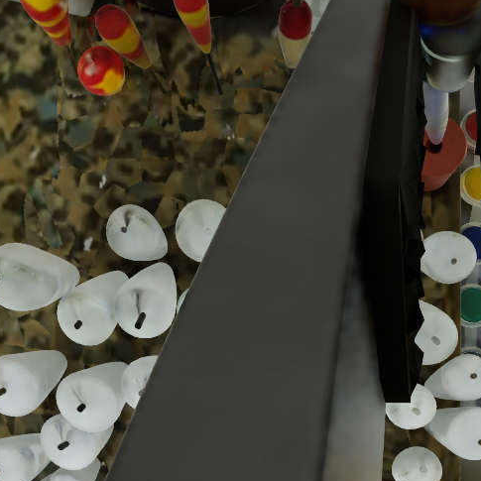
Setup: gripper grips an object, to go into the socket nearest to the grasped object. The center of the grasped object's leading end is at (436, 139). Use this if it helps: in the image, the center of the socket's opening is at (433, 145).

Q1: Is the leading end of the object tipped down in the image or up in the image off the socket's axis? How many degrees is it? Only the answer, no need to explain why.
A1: down, 4 deg

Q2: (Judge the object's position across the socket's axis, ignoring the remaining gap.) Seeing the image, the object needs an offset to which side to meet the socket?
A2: The left

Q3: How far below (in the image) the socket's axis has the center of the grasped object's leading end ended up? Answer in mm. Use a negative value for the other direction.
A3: -1.6

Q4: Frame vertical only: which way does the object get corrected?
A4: Toward the bottom
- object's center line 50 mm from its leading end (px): (435, 118)

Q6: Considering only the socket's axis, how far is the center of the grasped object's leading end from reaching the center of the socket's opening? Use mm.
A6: Unclear from nearly end-on: about 2 to 24 mm. A look from the side would help.
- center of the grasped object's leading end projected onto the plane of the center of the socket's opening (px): (439, 140)
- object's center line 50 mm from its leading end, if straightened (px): (422, 136)
